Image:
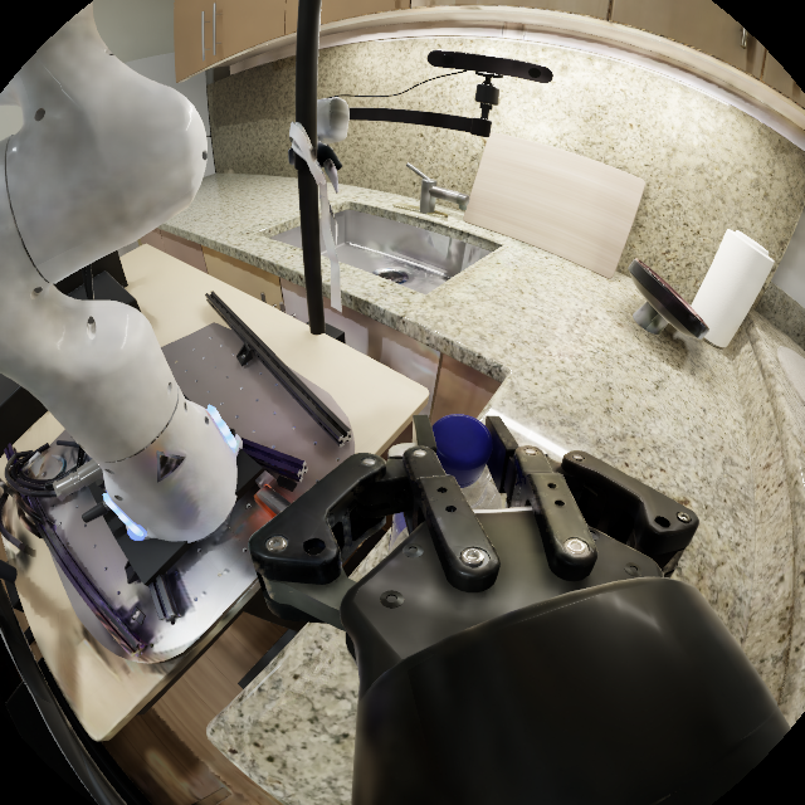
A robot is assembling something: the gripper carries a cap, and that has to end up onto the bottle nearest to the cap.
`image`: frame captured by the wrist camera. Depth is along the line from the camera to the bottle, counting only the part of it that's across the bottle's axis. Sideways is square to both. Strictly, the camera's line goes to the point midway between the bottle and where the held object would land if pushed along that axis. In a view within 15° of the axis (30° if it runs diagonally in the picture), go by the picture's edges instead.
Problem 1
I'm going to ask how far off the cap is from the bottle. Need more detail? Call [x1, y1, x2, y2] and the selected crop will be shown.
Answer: [380, 390, 510, 520]
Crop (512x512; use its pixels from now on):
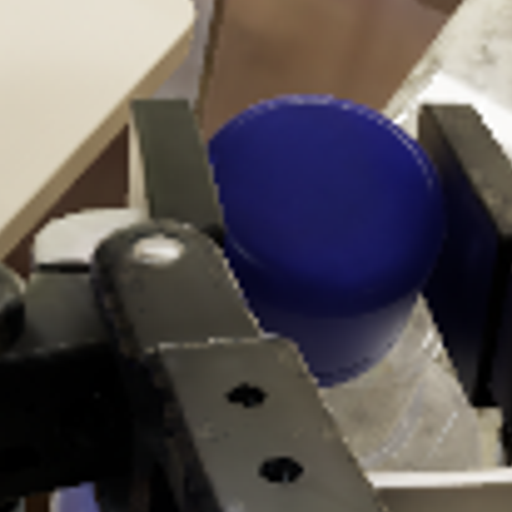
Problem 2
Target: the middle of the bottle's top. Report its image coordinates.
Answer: (353, 302)
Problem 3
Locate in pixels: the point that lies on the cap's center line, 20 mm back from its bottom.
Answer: (321, 197)
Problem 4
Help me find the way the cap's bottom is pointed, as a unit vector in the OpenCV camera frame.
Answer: [-0.03, 0.64, 0.77]
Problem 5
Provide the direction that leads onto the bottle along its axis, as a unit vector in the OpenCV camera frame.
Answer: [-0.06, 0.67, 0.74]
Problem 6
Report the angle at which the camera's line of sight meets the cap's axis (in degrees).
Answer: 32°
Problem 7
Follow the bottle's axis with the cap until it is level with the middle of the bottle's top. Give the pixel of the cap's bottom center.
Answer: (289, 299)
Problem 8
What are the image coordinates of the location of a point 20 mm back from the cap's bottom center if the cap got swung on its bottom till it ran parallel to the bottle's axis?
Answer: (324, 192)
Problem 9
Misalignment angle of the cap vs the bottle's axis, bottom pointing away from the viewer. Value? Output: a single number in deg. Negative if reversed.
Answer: +2
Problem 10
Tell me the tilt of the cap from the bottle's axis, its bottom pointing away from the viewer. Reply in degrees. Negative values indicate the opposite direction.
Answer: +2
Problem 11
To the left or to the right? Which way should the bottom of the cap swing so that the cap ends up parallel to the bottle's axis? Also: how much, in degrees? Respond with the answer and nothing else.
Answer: 0°
